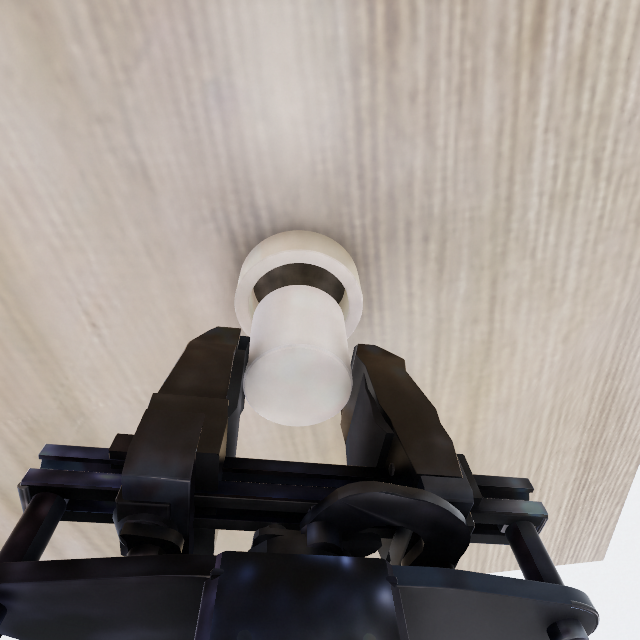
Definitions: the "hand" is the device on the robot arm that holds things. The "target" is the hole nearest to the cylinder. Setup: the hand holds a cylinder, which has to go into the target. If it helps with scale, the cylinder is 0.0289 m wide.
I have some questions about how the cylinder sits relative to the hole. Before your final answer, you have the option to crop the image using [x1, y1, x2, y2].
[180, 260, 370, 450]
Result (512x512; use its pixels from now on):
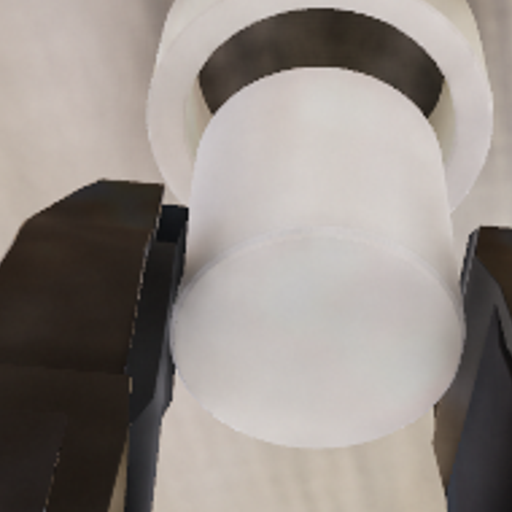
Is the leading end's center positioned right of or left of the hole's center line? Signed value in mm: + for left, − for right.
0.2
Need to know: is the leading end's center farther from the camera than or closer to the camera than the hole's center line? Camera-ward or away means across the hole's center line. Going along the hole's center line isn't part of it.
farther
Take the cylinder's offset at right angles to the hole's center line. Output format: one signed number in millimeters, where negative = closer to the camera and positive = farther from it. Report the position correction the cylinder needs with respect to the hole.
-3.5
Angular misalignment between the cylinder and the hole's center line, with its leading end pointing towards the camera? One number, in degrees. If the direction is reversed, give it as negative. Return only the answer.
-1
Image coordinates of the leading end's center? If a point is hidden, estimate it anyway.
[319, 173]
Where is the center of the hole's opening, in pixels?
[321, 130]
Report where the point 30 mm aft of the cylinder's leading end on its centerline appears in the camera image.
[318, 347]
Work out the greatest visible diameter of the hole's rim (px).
270 px
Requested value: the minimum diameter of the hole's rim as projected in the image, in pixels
226 px
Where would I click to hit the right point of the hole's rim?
[456, 131]
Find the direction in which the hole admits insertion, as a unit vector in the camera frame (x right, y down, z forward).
[-0.03, -0.56, 0.82]
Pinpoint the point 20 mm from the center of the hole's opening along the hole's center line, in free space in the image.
[320, 234]
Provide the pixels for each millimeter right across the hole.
8.5
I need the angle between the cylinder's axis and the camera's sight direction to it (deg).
34°
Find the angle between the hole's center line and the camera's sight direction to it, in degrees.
33°
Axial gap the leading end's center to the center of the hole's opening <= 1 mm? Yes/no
no
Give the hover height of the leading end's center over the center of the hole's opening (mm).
3.8 mm
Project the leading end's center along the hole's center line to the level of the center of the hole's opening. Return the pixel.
[319, 155]
